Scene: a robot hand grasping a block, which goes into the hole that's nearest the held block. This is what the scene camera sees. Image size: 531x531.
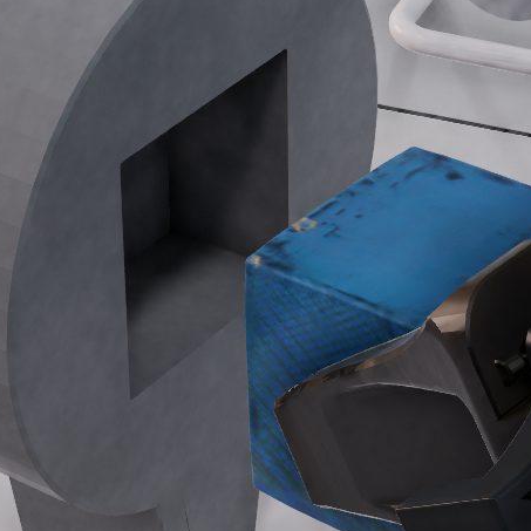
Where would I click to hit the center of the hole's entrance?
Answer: (209, 222)
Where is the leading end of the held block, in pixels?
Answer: (331, 314)
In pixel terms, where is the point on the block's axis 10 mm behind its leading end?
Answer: (375, 332)
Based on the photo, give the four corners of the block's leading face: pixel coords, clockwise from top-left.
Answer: (239, 257), (411, 141), (412, 365), (249, 490)
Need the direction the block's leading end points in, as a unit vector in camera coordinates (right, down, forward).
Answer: [-0.75, -0.29, 0.59]
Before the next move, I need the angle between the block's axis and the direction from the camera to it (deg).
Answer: 58.7°
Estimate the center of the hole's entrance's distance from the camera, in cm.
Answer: 51.7 cm
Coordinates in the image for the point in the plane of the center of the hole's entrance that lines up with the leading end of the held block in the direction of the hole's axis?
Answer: (198, 263)
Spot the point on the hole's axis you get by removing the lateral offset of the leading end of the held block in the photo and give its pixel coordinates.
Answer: (342, 272)
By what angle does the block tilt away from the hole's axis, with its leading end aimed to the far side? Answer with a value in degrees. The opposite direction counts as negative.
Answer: 3.8
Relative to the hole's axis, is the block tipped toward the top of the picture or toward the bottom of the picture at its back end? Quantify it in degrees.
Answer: Down, 1.1°
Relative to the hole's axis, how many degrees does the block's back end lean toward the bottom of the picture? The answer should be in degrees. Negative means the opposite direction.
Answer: 1.1
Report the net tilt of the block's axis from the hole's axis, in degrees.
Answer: 3.9°
